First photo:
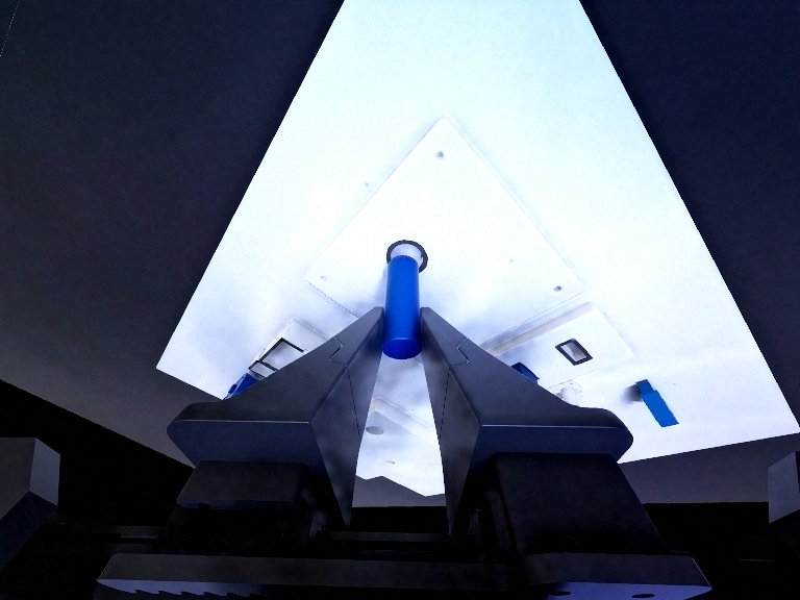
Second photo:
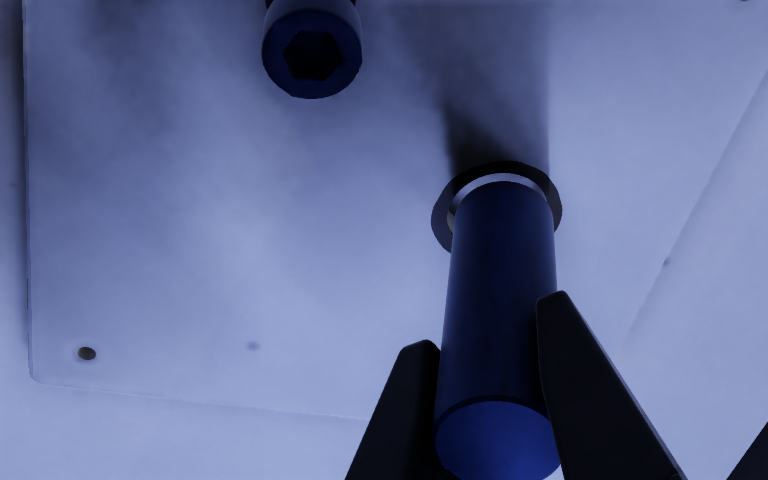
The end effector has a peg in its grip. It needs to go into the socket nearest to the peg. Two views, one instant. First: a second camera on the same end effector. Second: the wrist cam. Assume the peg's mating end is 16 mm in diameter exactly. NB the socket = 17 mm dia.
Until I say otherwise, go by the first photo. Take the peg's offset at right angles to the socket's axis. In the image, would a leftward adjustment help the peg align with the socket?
No
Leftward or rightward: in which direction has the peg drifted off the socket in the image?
Leftward
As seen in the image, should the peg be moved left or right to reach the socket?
Right
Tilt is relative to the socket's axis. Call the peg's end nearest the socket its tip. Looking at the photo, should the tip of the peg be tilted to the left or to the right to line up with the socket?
To the right.
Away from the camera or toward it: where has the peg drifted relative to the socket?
Away from it
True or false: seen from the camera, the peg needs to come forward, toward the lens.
True
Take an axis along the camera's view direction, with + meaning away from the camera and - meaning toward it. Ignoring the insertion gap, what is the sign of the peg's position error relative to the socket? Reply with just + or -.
+
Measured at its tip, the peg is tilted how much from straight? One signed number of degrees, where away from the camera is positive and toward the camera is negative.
-7°
